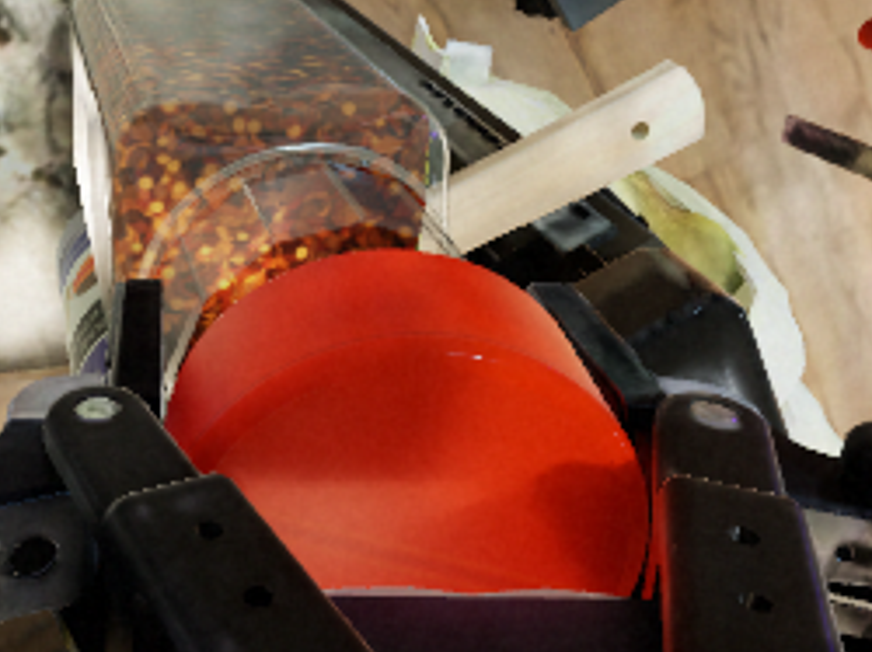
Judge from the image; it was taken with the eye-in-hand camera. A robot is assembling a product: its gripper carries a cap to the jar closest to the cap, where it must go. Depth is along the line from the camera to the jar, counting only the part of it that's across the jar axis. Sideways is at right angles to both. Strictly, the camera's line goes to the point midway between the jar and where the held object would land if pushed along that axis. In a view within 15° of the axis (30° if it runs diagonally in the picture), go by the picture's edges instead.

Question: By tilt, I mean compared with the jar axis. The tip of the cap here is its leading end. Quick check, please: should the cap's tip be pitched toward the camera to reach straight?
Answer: Yes

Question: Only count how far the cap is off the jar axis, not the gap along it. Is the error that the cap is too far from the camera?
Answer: Yes

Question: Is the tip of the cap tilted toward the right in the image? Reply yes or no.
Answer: yes

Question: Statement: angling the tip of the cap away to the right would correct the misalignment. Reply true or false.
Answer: false

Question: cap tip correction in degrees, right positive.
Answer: -9
